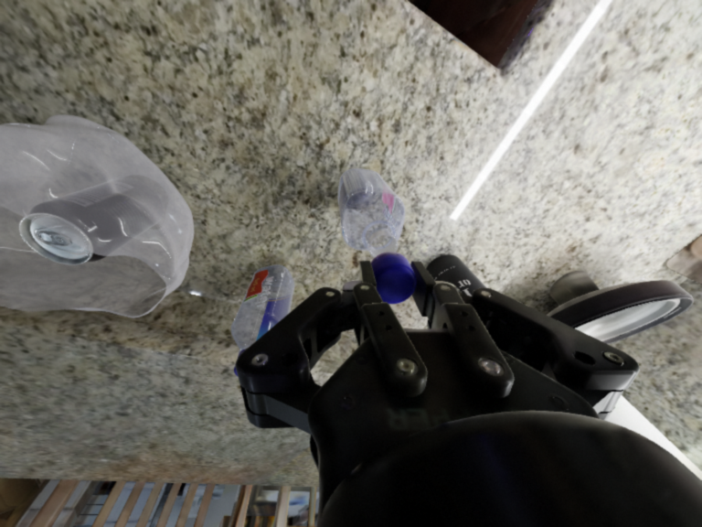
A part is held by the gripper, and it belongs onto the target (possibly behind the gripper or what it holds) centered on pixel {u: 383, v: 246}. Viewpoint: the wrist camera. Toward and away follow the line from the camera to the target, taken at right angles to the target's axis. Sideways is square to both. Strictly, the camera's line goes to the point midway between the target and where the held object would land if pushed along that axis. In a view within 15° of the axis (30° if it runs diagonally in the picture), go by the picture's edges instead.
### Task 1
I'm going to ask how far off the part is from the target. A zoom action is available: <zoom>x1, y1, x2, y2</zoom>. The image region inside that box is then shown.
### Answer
<zoom>330, 200, 440, 310</zoom>
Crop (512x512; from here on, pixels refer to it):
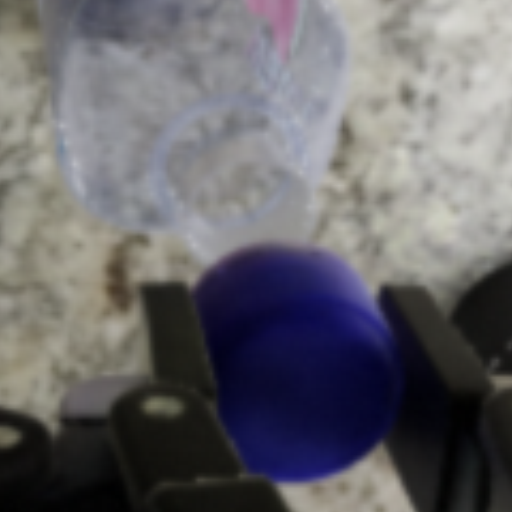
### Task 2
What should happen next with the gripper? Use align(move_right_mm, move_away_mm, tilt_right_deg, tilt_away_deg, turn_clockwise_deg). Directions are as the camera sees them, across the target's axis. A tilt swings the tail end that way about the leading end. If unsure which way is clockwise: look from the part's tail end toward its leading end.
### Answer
align(3.3, 0.4, 1, 9, 0)
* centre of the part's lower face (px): [275, 331]
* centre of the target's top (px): [248, 216]
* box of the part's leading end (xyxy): [175, 238, 374, 417]
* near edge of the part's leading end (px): [239, 246]
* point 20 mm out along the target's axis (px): [273, 273]
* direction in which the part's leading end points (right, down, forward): [-0.01, -0.41, 0.91]
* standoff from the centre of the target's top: 35.5 mm
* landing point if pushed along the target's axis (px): [230, 221]
